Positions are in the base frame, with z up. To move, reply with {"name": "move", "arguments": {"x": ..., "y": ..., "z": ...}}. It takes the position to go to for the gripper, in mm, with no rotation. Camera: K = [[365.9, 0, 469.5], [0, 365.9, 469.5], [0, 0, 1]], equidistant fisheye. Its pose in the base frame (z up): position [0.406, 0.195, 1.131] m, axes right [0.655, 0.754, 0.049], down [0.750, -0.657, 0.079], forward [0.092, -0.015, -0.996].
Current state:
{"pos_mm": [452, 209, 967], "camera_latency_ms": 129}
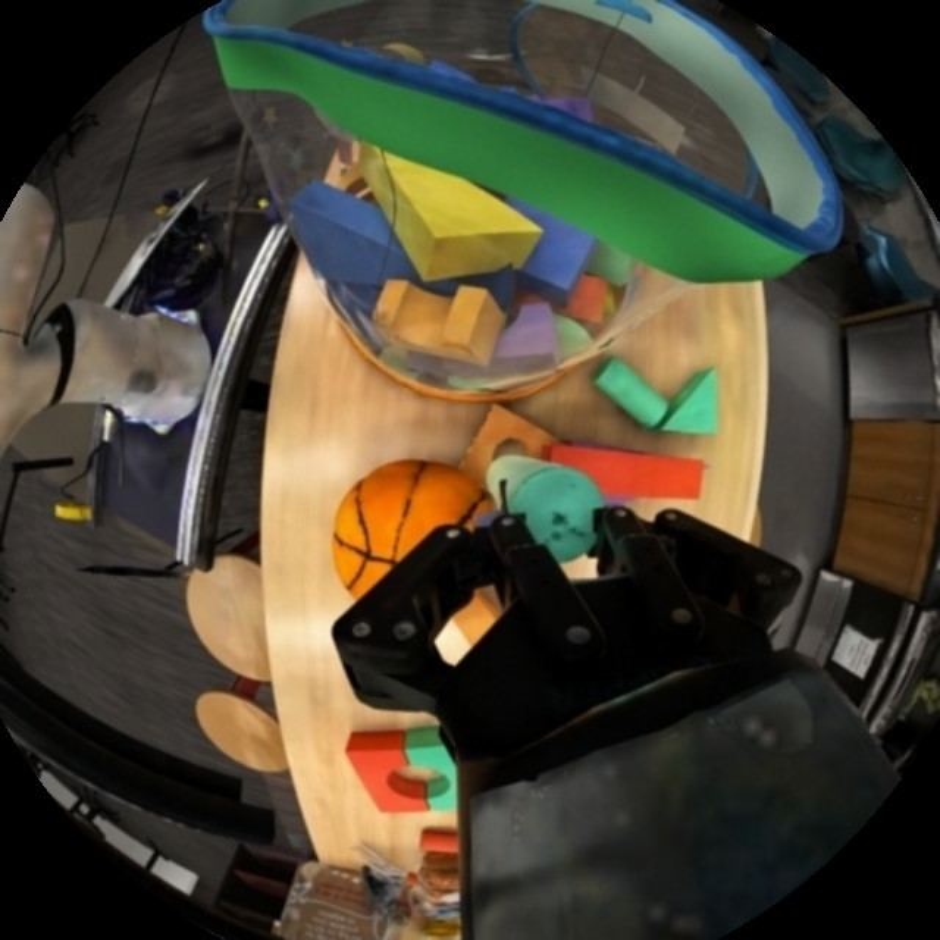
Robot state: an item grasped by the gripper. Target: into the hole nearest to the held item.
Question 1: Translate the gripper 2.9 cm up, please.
{"name": "move", "arguments": {"x": 452, "y": 209, "z": 996}}
